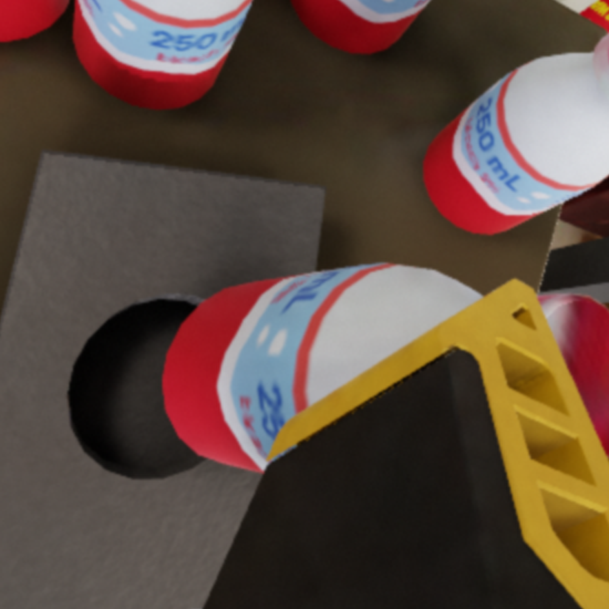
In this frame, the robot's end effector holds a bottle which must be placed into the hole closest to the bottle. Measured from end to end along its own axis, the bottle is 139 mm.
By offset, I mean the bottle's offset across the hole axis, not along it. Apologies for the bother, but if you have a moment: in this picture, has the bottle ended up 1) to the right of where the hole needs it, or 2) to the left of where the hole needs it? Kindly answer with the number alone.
1
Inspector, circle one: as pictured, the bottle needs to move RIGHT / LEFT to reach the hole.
Left
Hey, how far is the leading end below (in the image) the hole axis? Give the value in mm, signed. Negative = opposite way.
-3
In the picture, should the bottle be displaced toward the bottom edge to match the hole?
Yes
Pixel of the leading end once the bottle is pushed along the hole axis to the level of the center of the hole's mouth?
x=239, y=369
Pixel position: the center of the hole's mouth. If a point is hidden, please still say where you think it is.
x=165, y=383
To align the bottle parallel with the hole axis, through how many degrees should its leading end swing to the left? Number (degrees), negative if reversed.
-13
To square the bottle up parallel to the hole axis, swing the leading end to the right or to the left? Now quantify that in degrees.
13° right
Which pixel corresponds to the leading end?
x=242, y=369
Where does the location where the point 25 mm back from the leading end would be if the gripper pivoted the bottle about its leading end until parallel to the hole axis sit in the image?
x=258, y=371
